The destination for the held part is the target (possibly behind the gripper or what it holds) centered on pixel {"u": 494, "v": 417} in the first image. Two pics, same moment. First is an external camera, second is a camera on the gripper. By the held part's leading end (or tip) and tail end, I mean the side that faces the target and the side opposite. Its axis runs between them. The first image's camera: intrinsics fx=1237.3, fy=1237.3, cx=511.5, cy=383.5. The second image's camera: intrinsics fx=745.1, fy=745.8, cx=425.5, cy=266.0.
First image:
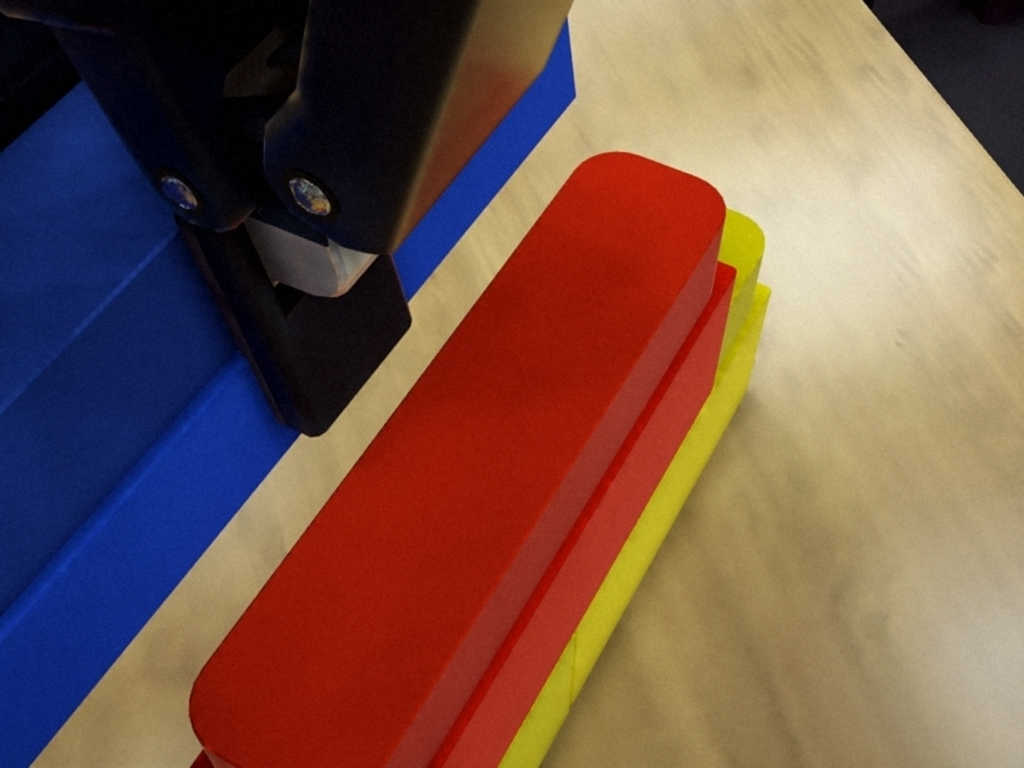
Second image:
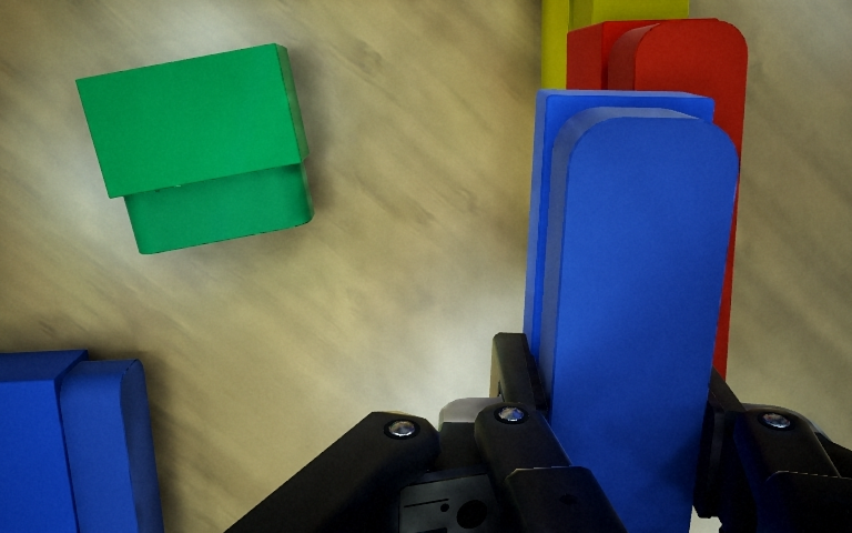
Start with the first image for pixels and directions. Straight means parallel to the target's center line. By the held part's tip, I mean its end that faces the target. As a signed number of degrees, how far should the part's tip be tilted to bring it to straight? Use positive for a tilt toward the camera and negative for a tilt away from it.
-2°
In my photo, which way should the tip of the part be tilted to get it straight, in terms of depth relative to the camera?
Away from the camera
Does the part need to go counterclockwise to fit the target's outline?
Yes
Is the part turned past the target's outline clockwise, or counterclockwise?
clockwise
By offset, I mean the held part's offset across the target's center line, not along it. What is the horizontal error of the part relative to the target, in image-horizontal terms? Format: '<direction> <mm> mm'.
left 33 mm
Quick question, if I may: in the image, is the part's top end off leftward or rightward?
It is off 7° leftward.
